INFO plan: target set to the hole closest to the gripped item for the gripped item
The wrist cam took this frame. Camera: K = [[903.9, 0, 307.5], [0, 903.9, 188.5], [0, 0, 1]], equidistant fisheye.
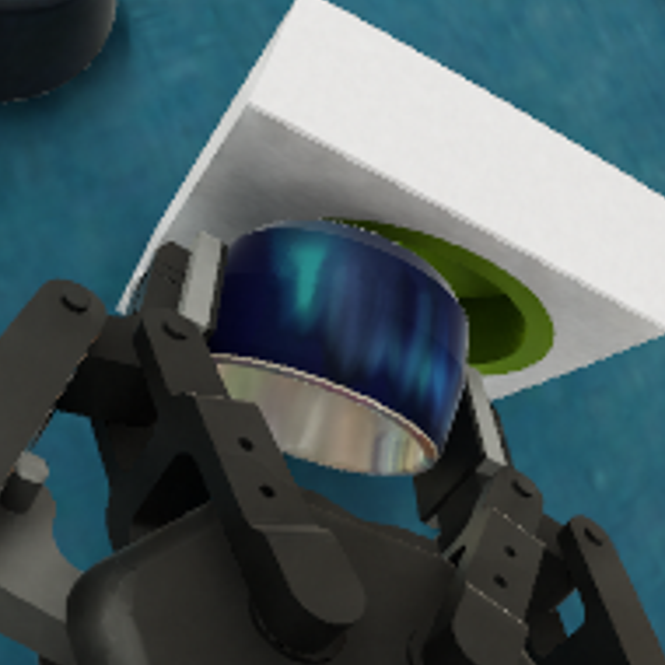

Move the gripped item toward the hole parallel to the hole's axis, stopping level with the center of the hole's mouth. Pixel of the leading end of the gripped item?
(360, 252)
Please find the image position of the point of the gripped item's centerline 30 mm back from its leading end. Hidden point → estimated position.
(310, 395)
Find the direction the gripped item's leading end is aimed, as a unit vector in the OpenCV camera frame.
[0.32, -0.81, 0.50]
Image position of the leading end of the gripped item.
(351, 277)
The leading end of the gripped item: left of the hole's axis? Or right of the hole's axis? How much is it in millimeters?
Left, 13.9 mm
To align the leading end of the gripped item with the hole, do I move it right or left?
Right
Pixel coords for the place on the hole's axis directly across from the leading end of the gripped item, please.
(394, 331)
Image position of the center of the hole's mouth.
(402, 307)
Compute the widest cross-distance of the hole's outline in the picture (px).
254 px
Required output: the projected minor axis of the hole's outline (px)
109 px
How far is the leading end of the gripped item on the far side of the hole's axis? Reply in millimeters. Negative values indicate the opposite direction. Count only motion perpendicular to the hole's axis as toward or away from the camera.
-21.4
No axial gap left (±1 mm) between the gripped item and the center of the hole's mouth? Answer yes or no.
No
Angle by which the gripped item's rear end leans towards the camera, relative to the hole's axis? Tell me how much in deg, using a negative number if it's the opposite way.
0
